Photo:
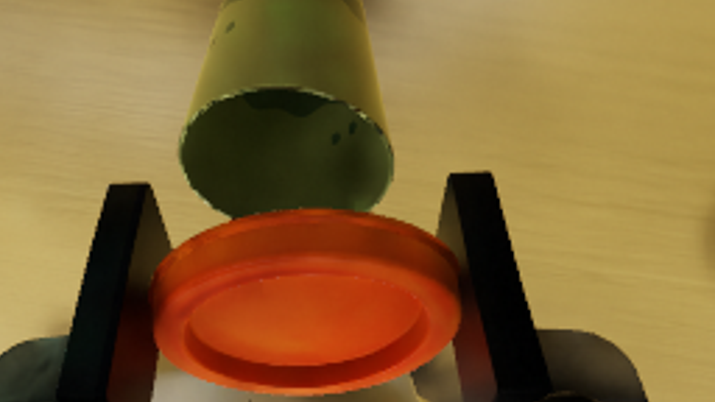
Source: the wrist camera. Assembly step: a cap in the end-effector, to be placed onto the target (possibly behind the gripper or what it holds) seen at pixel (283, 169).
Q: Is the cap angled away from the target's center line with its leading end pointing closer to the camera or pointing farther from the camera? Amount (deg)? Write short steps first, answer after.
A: If it were straight, the cap would be seen about 61° from end-on
It's seen about 60° from end-on
Its back end leans 61 - 60 = 1° closer to the camera, so its leading end points farther from the camera
Final answer: 1° farther
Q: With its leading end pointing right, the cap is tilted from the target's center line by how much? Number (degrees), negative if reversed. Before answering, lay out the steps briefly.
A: Leading end at [305, 297]
10 mm back along its center line: [307, 352]
If it were straight, that would be at [298, 352]
The difference has a component of 8.7 px right
At about 6.29 px/mm, that's 8.7 / 6.29 = 1.4 mm
Its back end leans asin(1.4 / 10) = 8° that way, so its leading end points left
Final answer: -8
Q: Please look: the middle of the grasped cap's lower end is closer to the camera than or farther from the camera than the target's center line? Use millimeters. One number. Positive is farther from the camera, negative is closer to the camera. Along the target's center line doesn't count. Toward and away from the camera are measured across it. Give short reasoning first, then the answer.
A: Leading end at [305, 297], target at [283, 169]
Gap along the axis ≈ 30.8 mm
Pushed straight on, it lands at [320, 161]
Its miss has a component of 13.3 px closer to the camera
Scale that way ≈ 3.23 px/mm
Offset = 13.3 / 3.23 = 4.1 mm
Final answer: -4.1
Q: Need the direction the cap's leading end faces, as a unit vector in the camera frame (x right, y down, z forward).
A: [-0.02, -0.77, 0.64]
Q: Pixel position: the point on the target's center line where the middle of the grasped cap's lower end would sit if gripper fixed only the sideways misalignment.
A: [262, 303]
